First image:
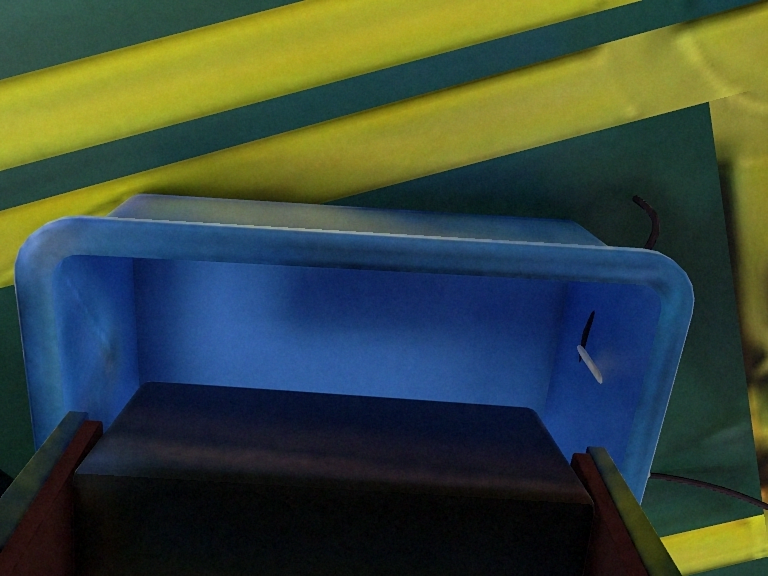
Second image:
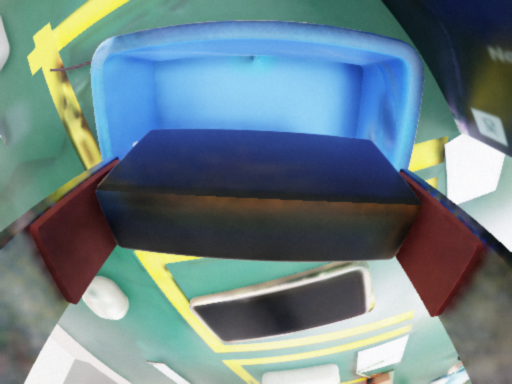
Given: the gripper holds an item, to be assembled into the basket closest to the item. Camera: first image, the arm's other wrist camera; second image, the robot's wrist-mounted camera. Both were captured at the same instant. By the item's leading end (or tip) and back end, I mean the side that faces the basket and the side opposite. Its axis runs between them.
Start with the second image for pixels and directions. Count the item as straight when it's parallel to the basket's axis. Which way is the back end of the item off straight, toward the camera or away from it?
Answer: Away from the camera, by 8°.
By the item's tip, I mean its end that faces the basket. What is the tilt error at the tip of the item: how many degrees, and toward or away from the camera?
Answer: 8° toward the camera
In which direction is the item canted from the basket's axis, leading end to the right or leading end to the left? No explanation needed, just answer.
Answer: left
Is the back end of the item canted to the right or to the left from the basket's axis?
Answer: right
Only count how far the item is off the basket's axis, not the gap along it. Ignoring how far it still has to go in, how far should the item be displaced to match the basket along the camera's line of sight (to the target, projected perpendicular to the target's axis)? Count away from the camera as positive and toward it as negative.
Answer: -3 mm
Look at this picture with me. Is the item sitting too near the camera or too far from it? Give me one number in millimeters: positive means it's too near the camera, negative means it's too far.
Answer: -3 mm
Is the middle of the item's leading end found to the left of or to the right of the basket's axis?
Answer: right
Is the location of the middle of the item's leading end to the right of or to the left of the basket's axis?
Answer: right
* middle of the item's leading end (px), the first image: (338, 439)
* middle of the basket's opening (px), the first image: (357, 438)
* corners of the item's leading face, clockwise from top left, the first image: (142, 377), (535, 405), (520, 496), (141, 473)
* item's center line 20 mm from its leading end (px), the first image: (337, 483)
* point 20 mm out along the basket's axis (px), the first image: (359, 492)
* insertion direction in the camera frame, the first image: [-0.07, -0.38, 0.92]
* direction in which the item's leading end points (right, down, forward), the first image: [-0.05, -0.24, 0.97]
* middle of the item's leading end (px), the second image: (260, 156)
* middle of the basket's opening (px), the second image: (249, 143)
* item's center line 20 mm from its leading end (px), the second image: (259, 185)
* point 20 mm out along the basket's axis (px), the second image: (245, 159)
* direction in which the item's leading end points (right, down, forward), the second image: [0.03, -0.58, 0.81]
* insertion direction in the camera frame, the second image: [0.05, -0.45, 0.89]
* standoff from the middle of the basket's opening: 0.006 m
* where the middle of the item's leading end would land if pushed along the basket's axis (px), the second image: (260, 152)
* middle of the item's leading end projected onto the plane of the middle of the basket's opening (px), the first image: (338, 424)
